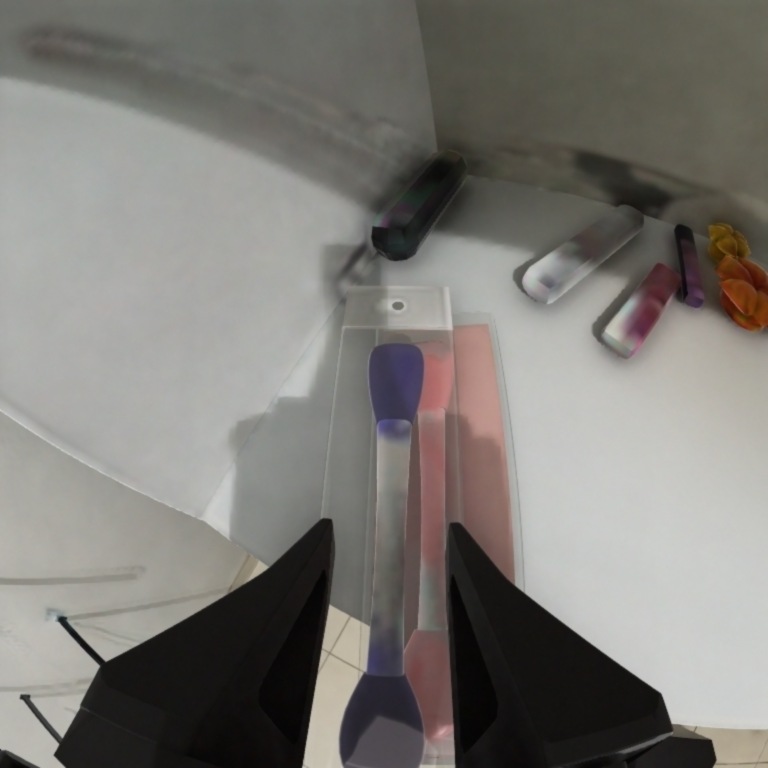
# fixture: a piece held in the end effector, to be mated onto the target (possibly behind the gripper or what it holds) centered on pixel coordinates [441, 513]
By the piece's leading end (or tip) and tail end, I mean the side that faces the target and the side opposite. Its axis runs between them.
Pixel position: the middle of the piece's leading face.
[392, 510]
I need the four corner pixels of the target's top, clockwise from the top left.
[385, 343], [486, 335], [508, 724], [369, 723]
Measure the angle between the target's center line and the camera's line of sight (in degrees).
12 degrees
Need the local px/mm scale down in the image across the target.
2.8
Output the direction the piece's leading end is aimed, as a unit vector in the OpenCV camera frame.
[0.04, 0.52, 0.85]
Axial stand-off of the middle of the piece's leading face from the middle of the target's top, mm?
Hard to tell from nearly end-on: probably 3 to 17 mm. A side view would settle it.
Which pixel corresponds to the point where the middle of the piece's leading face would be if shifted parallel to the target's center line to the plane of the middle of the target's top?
[397, 518]
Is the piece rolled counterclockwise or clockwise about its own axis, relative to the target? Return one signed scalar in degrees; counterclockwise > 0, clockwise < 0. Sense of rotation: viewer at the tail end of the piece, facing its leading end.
0
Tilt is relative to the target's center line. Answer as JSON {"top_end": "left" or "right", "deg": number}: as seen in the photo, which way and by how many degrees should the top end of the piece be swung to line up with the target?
{"top_end": "left", "deg": 8}
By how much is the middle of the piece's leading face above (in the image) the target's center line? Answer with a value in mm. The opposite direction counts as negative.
-1
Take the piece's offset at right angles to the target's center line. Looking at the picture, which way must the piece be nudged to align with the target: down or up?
Up
